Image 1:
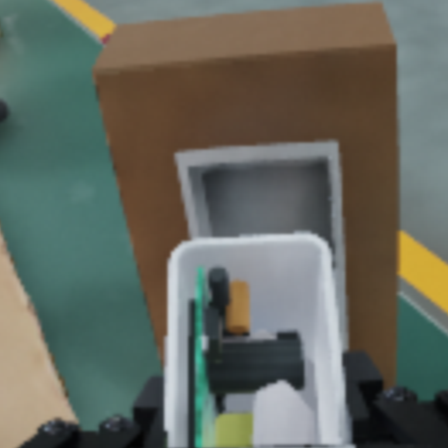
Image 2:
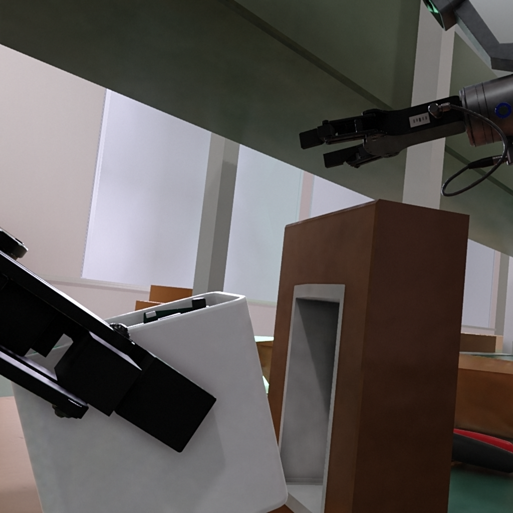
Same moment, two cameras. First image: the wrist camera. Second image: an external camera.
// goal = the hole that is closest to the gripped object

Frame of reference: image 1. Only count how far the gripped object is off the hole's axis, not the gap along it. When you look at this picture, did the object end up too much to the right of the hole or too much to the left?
left

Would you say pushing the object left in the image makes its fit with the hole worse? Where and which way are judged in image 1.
Yes

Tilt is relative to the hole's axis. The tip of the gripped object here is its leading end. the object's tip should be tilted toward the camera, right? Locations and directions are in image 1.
no

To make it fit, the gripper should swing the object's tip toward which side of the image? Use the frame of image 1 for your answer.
Right

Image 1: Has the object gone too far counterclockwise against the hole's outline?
No

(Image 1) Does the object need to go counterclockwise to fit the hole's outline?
Yes

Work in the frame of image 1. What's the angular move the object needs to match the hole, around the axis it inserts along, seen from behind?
3 degrees counterclockwise
